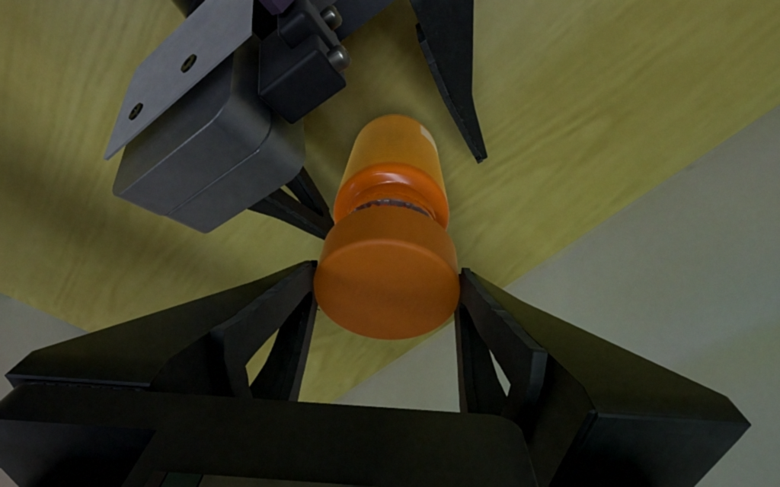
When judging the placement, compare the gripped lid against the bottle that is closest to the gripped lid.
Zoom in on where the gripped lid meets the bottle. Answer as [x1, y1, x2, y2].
[300, 150, 500, 350]
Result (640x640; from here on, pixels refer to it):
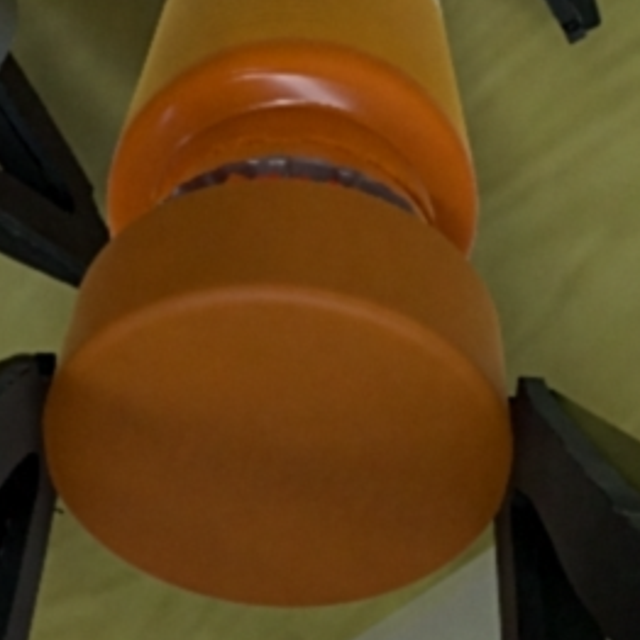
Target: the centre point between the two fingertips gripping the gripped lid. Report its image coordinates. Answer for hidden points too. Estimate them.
[279, 412]
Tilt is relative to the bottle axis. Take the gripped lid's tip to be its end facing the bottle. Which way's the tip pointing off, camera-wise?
Toward the camera.
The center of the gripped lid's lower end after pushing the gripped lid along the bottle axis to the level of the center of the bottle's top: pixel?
[288, 303]
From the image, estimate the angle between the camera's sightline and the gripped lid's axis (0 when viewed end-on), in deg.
43°
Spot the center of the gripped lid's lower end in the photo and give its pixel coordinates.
[285, 355]
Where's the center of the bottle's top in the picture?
[284, 302]
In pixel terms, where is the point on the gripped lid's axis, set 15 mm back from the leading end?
[276, 448]
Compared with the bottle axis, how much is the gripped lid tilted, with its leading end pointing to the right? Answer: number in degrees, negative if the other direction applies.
1
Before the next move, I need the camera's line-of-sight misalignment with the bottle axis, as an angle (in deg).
35°
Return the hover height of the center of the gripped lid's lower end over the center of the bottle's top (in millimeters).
10 mm
